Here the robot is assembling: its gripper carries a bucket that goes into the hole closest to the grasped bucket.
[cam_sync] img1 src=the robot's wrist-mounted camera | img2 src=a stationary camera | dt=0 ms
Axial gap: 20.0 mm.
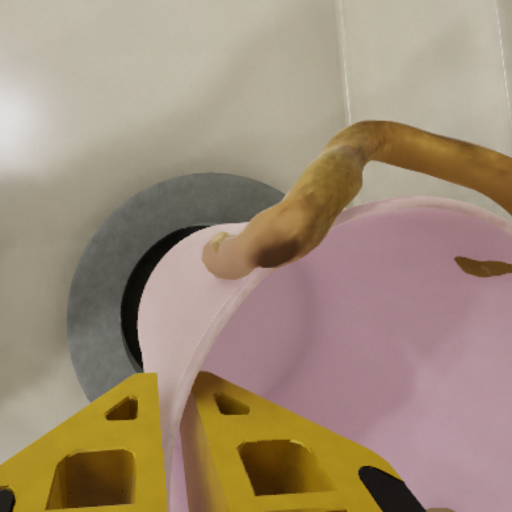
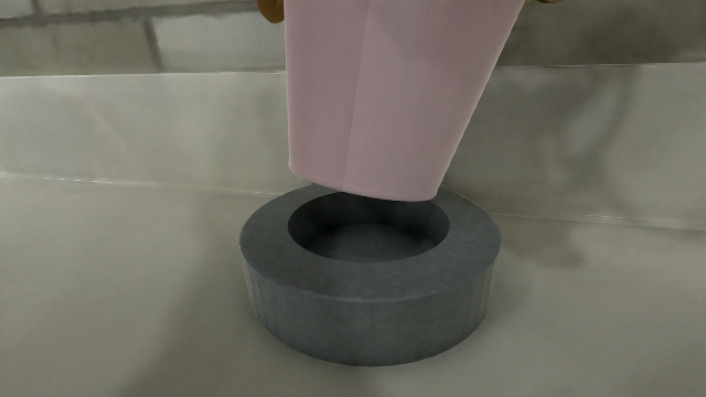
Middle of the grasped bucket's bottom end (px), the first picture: (228, 316)
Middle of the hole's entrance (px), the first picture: (214, 316)
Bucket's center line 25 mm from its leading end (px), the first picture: (258, 338)
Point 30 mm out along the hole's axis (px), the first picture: (229, 328)
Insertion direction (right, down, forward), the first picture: [-0.09, 0.11, 0.99]
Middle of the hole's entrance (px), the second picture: (367, 217)
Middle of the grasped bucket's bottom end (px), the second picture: (362, 177)
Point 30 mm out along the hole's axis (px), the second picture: (367, 158)
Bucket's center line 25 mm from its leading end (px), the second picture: (373, 124)
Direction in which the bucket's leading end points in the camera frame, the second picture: [-0.19, 0.95, 0.26]
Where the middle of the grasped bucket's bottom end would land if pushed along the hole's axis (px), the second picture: (363, 215)
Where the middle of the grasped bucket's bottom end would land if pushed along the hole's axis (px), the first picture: (218, 309)
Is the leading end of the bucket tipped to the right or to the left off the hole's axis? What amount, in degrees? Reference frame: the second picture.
12 degrees left
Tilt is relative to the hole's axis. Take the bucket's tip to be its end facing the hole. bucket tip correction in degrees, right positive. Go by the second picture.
12
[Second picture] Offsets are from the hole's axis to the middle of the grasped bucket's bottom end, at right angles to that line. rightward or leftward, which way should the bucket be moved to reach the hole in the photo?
rightward
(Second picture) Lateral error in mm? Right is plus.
-2.2 mm
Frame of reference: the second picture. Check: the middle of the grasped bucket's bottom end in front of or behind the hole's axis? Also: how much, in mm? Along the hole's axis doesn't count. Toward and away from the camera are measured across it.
2.4 mm behind
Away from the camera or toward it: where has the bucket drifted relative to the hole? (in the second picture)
Away from it
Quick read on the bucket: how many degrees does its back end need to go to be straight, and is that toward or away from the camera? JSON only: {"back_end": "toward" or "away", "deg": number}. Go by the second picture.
{"back_end": "toward", "deg": 8}
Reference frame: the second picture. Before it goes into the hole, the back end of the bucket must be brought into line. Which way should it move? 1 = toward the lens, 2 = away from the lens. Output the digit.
1
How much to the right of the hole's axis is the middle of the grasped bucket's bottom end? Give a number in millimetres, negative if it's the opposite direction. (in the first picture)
1.7
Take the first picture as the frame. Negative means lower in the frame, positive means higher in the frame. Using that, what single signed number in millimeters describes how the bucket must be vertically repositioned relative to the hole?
-2.8 mm
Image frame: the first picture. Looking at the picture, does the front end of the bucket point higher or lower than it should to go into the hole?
higher
